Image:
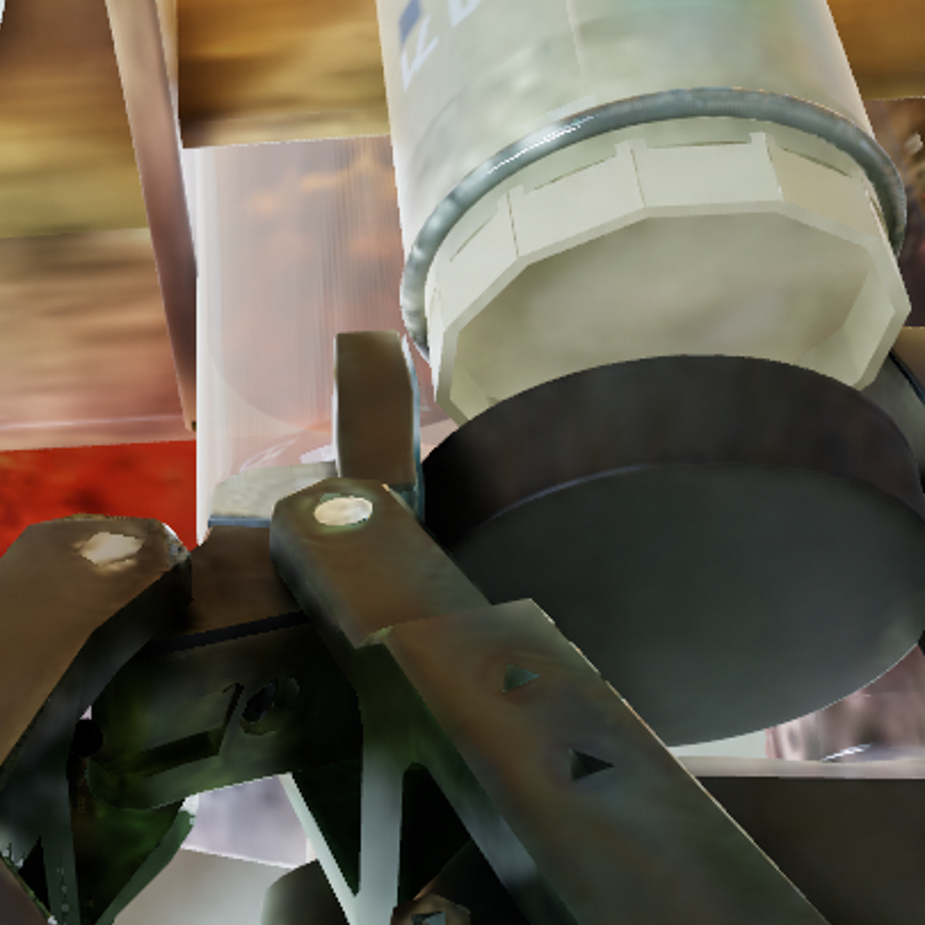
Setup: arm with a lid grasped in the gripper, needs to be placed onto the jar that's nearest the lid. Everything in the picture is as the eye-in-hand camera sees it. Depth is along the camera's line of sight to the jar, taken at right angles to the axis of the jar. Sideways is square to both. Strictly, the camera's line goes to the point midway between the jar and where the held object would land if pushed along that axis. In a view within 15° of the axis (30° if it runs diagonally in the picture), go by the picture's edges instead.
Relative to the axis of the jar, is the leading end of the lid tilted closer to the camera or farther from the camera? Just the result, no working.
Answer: Farther

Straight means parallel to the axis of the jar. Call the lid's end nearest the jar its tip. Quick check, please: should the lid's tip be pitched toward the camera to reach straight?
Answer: Yes

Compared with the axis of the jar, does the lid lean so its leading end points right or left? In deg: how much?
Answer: 0°

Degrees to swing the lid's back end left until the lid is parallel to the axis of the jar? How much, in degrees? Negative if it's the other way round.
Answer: 0

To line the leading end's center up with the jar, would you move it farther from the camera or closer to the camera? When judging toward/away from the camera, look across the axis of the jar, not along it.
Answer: Closer

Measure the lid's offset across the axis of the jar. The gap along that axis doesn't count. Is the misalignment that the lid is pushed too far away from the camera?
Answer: Yes

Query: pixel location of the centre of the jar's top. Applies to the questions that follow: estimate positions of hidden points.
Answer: (663, 356)

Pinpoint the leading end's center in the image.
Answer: (644, 524)

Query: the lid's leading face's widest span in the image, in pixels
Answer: 530 px

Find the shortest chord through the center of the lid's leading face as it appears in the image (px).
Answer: 296 px

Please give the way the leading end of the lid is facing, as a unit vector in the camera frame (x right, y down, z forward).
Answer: [0.03, -0.78, 0.62]

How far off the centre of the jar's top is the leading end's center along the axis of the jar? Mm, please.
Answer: 11 mm

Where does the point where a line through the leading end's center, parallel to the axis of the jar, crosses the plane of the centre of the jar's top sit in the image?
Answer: (626, 432)

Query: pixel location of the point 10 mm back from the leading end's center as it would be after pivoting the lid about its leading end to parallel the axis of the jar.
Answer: (662, 614)
